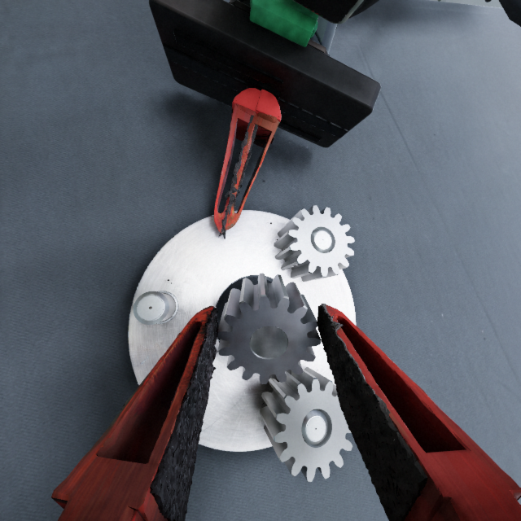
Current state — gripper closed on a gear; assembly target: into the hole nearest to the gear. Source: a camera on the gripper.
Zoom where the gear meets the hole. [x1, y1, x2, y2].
[150, 200, 350, 400]
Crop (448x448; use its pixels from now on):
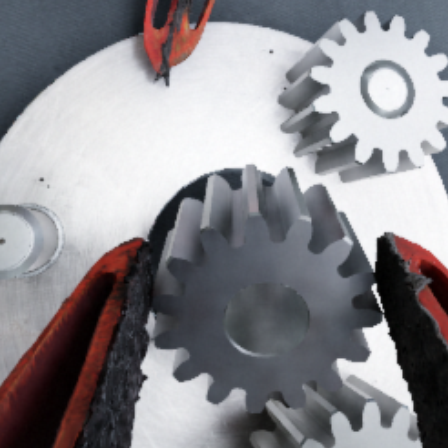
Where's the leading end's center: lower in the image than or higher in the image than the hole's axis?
Higher
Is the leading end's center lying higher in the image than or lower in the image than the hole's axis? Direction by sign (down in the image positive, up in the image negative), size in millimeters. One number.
-4.1
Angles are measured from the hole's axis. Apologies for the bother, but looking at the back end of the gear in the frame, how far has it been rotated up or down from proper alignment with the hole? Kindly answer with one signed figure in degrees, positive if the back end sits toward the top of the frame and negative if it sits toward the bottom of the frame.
-28°
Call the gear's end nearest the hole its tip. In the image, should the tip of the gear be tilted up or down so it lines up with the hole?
down
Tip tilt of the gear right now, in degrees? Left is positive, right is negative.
-12°
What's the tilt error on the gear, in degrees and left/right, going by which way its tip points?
12° right
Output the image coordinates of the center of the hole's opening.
[240, 263]
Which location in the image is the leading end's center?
[259, 249]
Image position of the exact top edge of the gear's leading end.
[261, 162]
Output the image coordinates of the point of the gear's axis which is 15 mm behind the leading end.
[263, 287]
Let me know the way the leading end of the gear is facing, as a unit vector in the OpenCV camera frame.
[-0.03, -0.28, 0.96]
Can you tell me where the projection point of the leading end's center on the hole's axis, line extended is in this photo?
[261, 268]
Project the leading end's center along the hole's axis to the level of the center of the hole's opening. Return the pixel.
[239, 247]
